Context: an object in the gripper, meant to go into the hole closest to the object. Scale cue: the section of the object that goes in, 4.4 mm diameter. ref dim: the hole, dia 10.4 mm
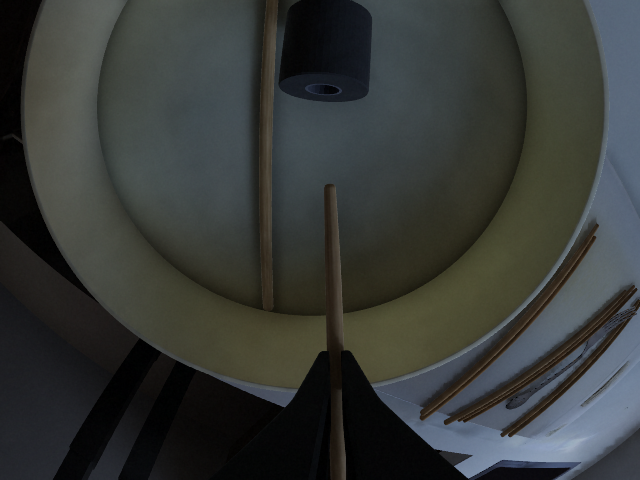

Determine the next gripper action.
Tilt the object's tail end 7° left and 3° to the far side, pivoting on its leading end. Move the object 4.4 mm left and 2.5 mm to the far side. Then push it straight in.
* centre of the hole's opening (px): [323, 89]
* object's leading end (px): [329, 183]
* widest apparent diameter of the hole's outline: 32 px
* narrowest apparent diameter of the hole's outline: 10 px
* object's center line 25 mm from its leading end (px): [332, 262]
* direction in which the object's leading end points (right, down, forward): [-0.04, -0.99, -0.12]
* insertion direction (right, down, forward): [0.08, -0.98, -0.17]
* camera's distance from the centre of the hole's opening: 10.4 cm
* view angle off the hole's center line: 72°
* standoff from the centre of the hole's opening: 31.3 mm
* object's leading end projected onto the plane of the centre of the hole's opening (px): [337, 88]
